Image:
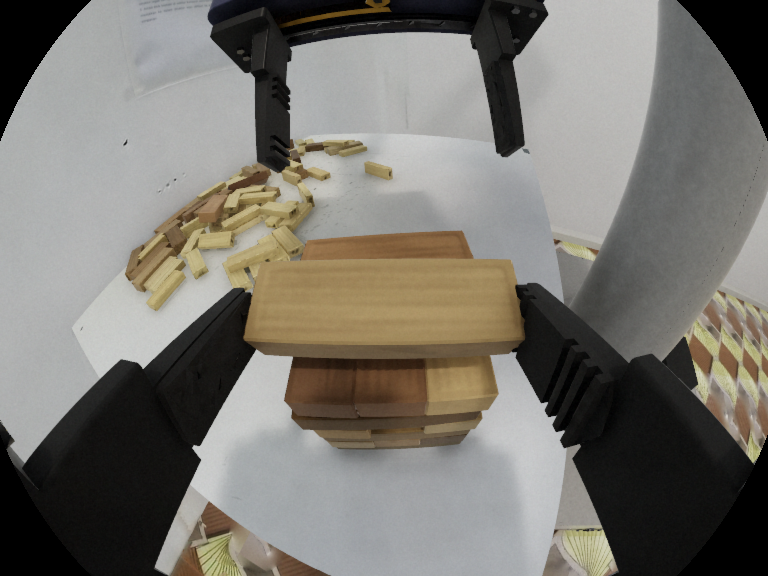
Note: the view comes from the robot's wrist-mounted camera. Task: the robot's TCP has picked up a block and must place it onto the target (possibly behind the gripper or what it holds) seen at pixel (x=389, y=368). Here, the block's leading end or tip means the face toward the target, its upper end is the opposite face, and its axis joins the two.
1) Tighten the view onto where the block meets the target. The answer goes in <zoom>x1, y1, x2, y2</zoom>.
<zoom>120, 126, 570, 576</zoom>
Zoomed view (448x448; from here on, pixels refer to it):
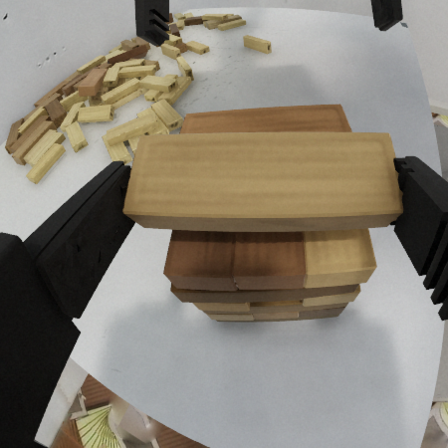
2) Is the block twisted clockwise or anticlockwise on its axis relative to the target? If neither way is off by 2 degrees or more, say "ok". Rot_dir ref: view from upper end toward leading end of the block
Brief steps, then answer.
Across its leading end, its midline runs from (148, 191) to (382, 190)
Matched to the target, that would run from (148, 193) to (381, 187)
So it's rolled about 1° clockwise
So: ok
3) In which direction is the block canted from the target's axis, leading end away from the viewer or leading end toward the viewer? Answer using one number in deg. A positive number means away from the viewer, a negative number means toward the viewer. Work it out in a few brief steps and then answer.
If it were straight, the block would be seen about 39° from end-on
It's seen about 22° from end-on
Its upper end leans 39 - 22 = 17° toward the viewer, so its leading end points away from the viewer
So: +17
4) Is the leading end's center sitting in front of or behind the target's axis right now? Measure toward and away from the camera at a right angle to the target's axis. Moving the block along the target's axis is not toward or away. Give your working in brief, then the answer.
Leading end at (264, 192), target at (268, 241)
Gap along the axis ≈ 19.0 mm
Pushed straight on, it lands at (268, 229)
Its miss has a component of 12.2 px away from the viewer
Scale that way ≈ 2.7 px/mm
Offset = 12.2 / 2.7 = 4.5 mm
So: Behind
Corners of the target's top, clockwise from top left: (235, 213), (301, 210), (307, 273), (231, 276)
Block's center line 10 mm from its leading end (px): (263, 176)
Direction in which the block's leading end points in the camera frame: [0.03, 0.48, 0.88]
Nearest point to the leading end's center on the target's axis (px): (264, 206)
